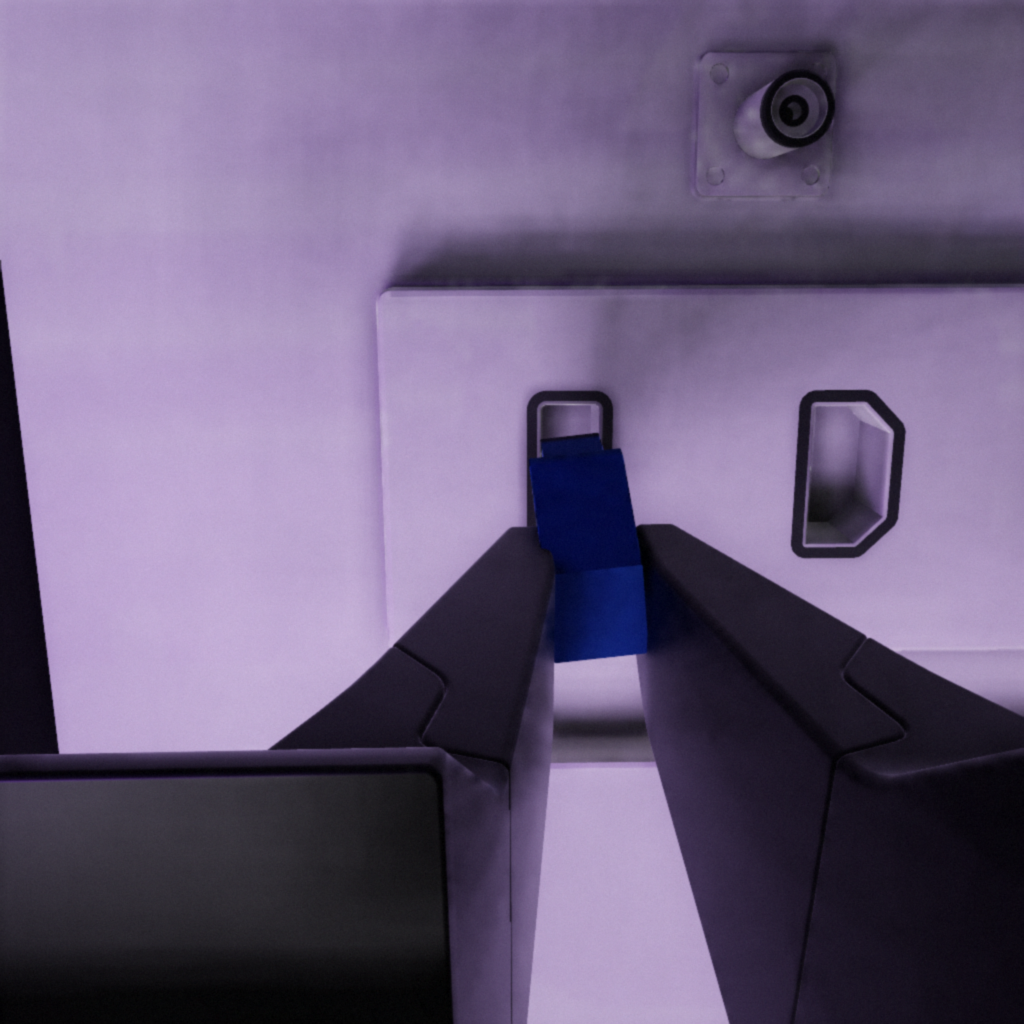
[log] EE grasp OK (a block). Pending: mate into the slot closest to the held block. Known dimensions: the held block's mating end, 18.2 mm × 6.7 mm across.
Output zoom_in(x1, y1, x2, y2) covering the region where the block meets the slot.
zoom_in(400, 280, 780, 660)
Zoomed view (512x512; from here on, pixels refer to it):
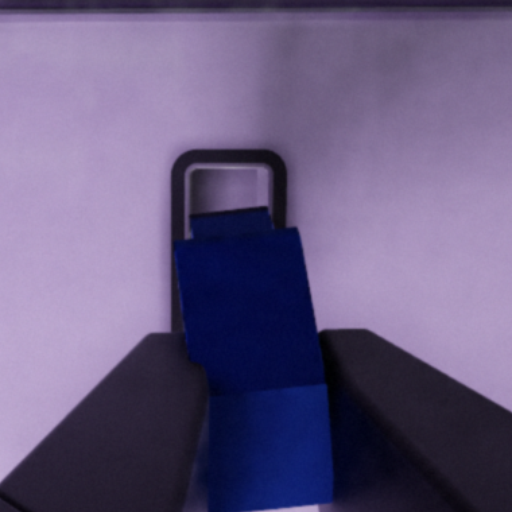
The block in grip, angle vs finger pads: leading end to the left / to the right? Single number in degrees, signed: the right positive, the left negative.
0
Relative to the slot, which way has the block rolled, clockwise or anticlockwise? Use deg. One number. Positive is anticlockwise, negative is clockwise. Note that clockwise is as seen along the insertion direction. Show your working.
Across its leading end, its midline runs from (199, 312) to (276, 303)
Matched to the slot, that would run from (199, 308) to (276, 307)
So it's rolled about 7° anticlockwise
=> 7
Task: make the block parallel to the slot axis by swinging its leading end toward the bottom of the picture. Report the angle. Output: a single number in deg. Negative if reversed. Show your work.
Leading end at (237, 308)
20 mm back along its center line: (258, 415)
If it were straight, that would be at (258, 372)
The difference has a component of 43.9 px toward the bottom of the picture
At about 12.99 px/mm, that's 43.9 / 12.99 = 3.4 mm
Its rear end leans asin(3.4 / 20) = 10° that way, so its leading end points toward the top of the picture
=> 10
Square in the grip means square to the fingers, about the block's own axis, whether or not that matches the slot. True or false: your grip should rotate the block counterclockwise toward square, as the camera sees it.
False
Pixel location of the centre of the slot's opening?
(228, 267)
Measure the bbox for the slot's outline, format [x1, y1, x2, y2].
[189, 167, 268, 363]
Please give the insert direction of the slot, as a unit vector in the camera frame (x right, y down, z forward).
[-0.02, -0.24, 0.97]
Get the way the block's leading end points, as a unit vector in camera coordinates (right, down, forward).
[-0.02, -0.40, 0.92]
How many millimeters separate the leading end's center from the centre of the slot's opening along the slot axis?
Unclear from nearly end-on: roughly 10 to 24 mm. A look from the side would help.
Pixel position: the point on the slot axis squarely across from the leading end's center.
(240, 303)
